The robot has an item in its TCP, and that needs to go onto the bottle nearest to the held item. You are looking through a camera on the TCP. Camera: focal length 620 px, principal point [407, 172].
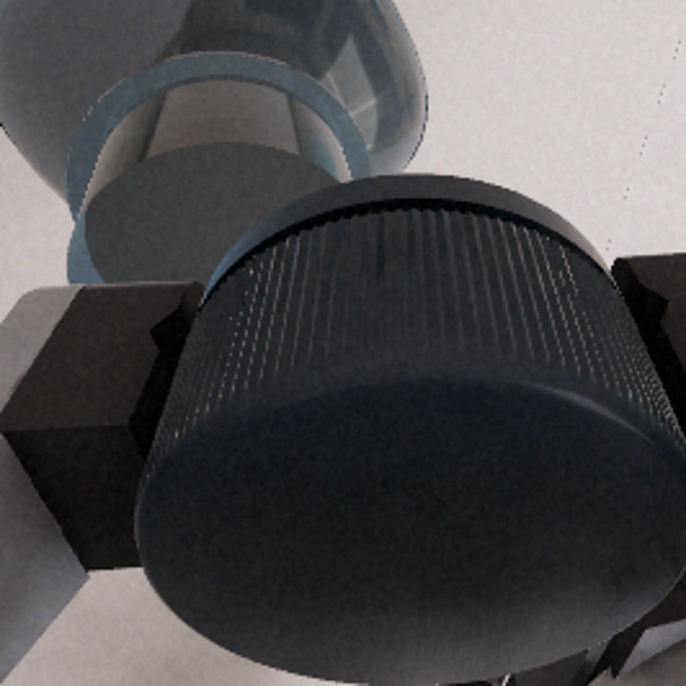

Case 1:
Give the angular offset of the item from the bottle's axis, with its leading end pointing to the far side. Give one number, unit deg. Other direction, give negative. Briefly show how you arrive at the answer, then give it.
If it were straight, the item would be seen about 49° from end-on
It's seen about 47° from end-on
Its back end leans 49 - 47 = 2° to the near side, so its leading end points to the far side
So: 2
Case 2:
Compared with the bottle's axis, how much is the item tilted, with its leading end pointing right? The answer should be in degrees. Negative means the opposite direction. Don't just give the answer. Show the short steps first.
Leading end at [411, 353]
10 mm back along its center line: [415, 449]
If it were straight, that would be at [442, 447]
The difference has a component of 26.9 px left
At about 12.49 px/mm, that's 26.9 / 12.49 = 2.2 mm
Its back end leans asin(2.2 / 10) = 13° that way, so its leading end points right
So: 13
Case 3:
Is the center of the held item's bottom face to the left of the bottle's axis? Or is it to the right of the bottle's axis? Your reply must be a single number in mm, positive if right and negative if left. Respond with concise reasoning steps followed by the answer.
Leading end at [411, 353], bottle at [229, 271]
Gap along the axis ≈ 17.5 mm
Pushed straight on, it lands at [374, 241]
Its miss has a component of 147.4 px right
Scale that way ≈ 8.91 px/mm
Offset = 147.4 / 8.91 = 16.5 mm
So: 16.5
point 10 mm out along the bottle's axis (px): [230, 335]
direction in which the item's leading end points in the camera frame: [-0.03, -0.51, 0.86]
